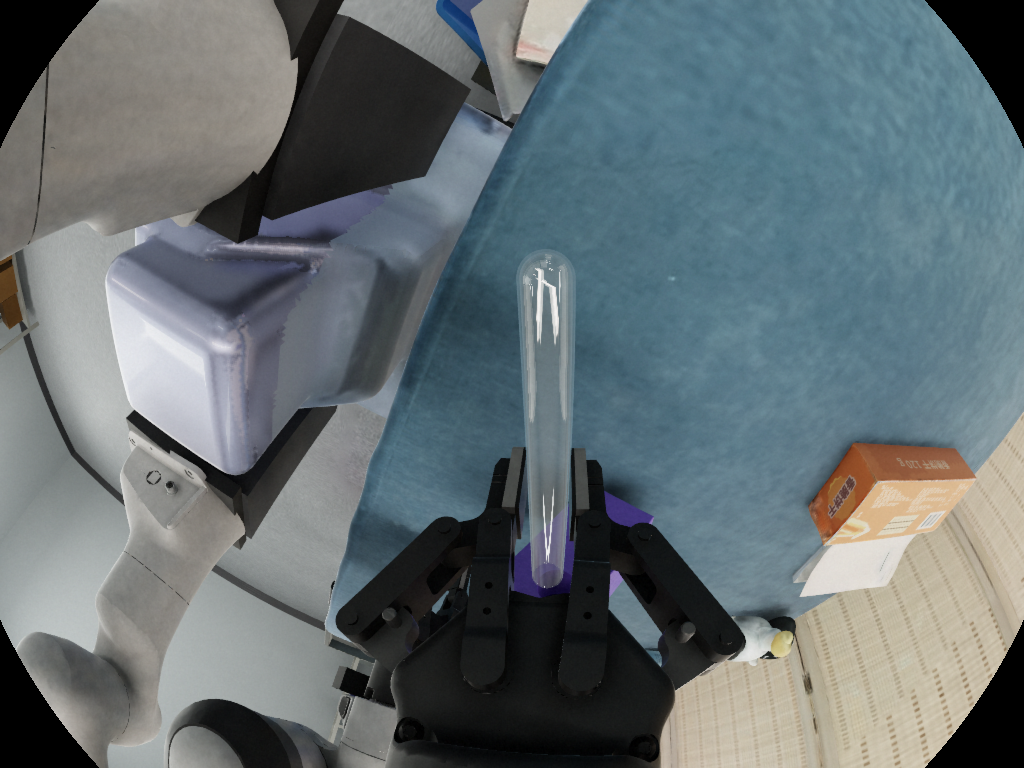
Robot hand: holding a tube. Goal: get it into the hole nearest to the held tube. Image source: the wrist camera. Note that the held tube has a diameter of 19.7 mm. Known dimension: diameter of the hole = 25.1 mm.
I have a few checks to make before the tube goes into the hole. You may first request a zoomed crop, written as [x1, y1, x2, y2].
[470, 500, 590, 620]
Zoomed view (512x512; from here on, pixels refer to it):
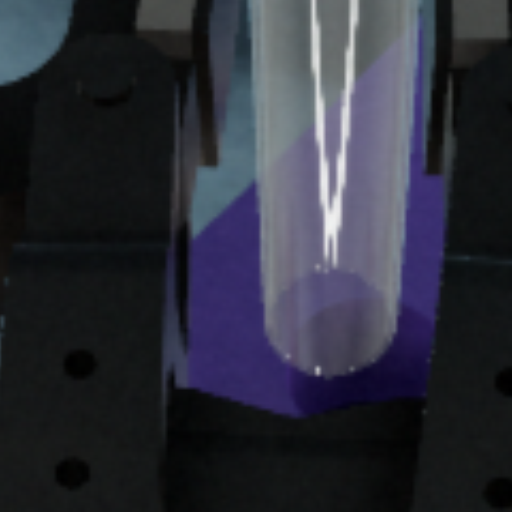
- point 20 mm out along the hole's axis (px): (370, 305)
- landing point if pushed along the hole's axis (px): (330, 339)
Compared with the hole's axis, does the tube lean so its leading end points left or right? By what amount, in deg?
left, 0.5 degrees
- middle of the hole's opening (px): (367, 367)
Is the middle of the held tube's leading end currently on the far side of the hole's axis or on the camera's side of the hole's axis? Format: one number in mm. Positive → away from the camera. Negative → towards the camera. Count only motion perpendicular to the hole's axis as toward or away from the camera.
4.9
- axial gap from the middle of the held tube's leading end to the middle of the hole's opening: 6.3 mm
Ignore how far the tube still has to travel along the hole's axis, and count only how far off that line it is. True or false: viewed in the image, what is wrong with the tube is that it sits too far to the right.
False
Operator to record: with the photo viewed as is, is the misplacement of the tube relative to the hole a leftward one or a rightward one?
Leftward
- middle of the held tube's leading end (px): (330, 320)
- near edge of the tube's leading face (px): (329, 377)
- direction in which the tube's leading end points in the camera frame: [0.06, 0.84, 0.54]
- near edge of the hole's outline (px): (366, 439)
